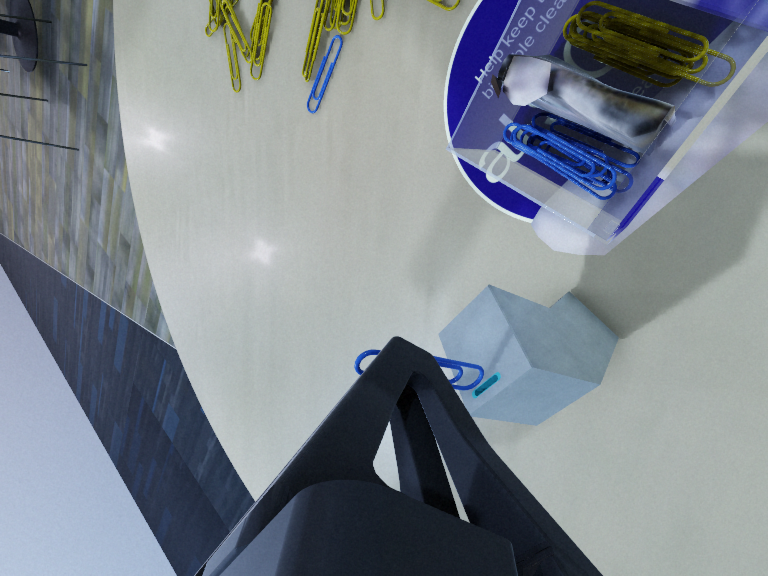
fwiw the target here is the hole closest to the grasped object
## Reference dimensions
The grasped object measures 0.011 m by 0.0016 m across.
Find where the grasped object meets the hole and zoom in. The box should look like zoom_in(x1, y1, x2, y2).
zoom_in(430, 330, 530, 430)
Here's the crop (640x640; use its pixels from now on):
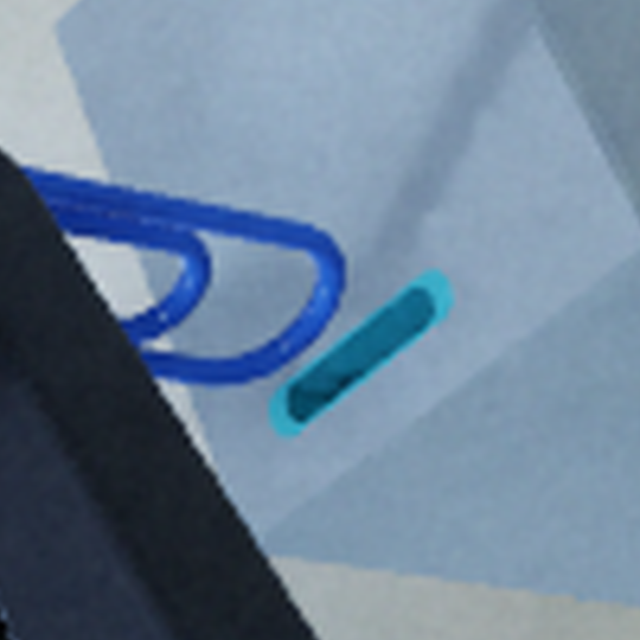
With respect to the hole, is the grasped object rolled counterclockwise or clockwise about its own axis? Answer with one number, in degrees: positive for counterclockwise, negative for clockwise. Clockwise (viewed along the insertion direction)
17
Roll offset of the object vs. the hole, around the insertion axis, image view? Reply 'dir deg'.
ccw 17
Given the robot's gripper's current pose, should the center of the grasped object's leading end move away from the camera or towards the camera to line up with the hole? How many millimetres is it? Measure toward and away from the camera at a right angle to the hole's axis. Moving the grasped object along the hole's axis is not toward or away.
towards, 1 mm
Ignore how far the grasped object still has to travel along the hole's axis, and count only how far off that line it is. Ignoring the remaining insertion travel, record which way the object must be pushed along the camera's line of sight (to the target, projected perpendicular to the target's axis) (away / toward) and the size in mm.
Toward, 1 mm
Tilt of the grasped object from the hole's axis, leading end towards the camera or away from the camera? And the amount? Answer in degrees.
away, 1°
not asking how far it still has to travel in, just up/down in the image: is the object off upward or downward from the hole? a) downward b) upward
b
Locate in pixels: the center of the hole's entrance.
[358, 355]
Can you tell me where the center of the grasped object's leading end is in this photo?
[326, 316]
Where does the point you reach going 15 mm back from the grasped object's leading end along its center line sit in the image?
[124, 282]
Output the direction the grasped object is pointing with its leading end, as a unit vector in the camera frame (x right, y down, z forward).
[0.82, 0.24, 0.52]
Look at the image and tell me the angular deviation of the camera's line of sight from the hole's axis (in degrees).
42°
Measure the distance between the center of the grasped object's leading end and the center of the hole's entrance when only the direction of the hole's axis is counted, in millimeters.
2 mm
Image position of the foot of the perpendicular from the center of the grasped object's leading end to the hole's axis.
[332, 350]
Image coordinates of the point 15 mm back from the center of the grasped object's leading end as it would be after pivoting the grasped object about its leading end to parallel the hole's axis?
[123, 274]
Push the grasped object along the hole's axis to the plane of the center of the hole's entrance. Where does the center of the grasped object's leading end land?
[352, 322]
